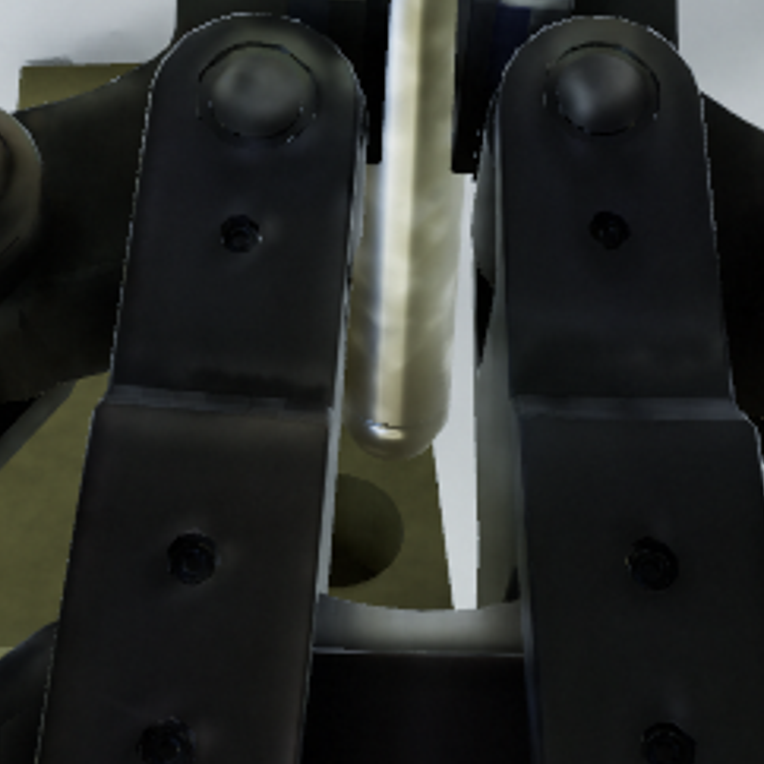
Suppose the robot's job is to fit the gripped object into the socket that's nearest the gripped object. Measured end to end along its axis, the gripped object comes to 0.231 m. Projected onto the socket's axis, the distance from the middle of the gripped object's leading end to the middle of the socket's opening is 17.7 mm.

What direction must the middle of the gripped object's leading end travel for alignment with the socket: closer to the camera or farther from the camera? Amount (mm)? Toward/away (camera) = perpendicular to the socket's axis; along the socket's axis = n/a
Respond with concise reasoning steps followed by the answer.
Leading end at [391, 437], socket at [330, 529]
Gap along the axis ≈ 17.7 mm
Pushed straight in, it lands at [388, 555]
Its miss has a component of 25.5 px closer to the camera
Scale that way ≈ 7.36 px/mm
Offset = 25.5 / 7.36 = 3.5 mm
Answer: Farther, 3.5 mm
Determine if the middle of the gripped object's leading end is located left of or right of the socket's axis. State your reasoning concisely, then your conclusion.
Leading end at [391, 437], socket at [330, 529]
Gap along the axis ≈ 17.7 mm
Pushed straight in, it lands at [388, 555]
Its miss has a component of 58.0 px right
Scale that way ≈ 9.57 px/mm
Offset = 58.0 / 9.57 = 6.1 mm
Answer: Right
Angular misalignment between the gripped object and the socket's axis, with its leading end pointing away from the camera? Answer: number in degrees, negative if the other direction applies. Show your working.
If it were straight, the gripped object would be seen about 43° from end-on
It's seen about 43° from end-on
Its rear end leans 43 - 43 = 0°
Answer: 0
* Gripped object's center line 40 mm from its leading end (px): [412, 114]
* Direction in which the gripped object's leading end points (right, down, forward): [-0.04, 0.75, 0.67]
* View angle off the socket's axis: 41°
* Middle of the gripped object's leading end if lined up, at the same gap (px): [330, 411]
